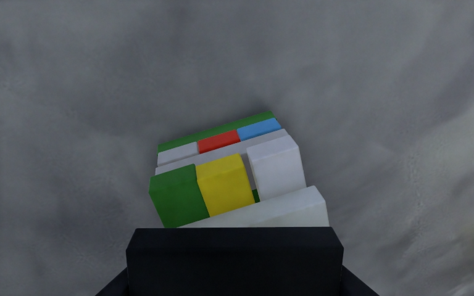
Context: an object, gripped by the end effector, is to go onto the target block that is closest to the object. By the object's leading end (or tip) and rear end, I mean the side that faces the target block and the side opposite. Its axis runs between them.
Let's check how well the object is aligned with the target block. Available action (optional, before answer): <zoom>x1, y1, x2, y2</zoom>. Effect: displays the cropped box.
<zoom>90, 16, 370, 296</zoom>
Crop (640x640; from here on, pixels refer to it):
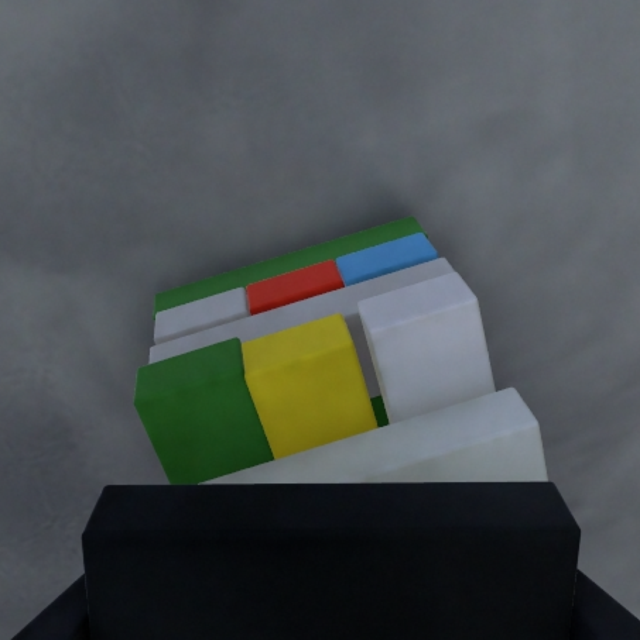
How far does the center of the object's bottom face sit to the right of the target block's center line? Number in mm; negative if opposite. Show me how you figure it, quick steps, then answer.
Leading end at [330, 543], target block at [313, 402]
Gap along the axis ≈ 27.6 mm
Pushed straight on, it lands at [300, 413]
Its miss has a component of 14.7 px to the left
Scale that way ≈ 6.86 px/mm
Offset = 14.7 / 6.86 = 2.1 mm
Final answer: -2.1
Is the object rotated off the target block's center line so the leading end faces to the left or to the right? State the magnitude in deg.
6° right
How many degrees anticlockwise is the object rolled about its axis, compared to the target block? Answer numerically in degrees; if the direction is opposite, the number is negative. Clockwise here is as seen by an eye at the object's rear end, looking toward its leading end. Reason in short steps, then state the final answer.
Across its leading end, its midline runs from [108, 545] to [548, 540]
Matched to the target block, that would run from [121, 596] to [545, 487]
So it's rolled about 16° clockwise
Final answer: -16
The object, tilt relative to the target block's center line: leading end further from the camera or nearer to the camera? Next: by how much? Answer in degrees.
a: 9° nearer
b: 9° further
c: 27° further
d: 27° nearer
b
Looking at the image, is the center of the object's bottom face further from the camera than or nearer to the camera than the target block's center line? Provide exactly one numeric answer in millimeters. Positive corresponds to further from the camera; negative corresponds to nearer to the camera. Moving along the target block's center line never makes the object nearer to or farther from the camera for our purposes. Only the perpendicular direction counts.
+1.3
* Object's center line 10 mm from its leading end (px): [333, 598]
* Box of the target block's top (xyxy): [241, 339, 380, 461]
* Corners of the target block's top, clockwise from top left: [241, 375], [355, 339], [380, 427], [273, 461]
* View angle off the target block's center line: 33°
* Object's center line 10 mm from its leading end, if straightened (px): [345, 608]
